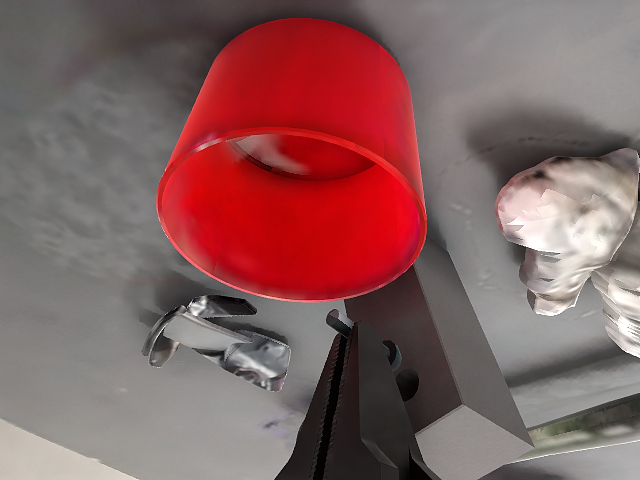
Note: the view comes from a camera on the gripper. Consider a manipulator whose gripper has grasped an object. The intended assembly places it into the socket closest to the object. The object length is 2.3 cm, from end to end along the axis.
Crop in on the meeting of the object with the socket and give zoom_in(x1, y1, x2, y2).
zoom_in(290, 250, 490, 450)
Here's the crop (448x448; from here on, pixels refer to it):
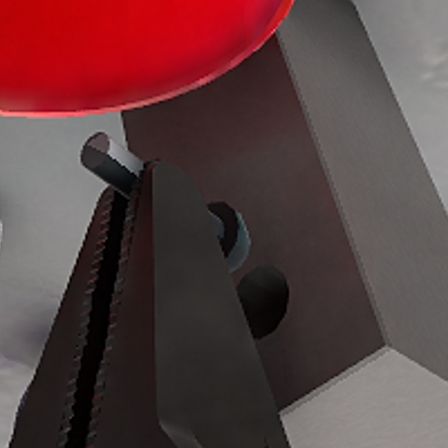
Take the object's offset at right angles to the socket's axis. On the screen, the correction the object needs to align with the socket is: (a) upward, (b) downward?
(b) downward
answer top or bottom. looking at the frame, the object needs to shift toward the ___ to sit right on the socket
bottom
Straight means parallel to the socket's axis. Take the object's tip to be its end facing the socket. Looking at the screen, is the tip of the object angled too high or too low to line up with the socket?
Too low
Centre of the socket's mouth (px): [259, 301]
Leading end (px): [232, 251]
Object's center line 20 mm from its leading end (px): [104, 157]
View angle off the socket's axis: 45.9°
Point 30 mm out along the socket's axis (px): [55, 182]
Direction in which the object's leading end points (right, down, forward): [0.68, 0.56, 0.48]
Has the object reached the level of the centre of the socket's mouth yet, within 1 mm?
No
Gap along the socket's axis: 6.8 mm
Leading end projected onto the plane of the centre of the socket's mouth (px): [274, 276]
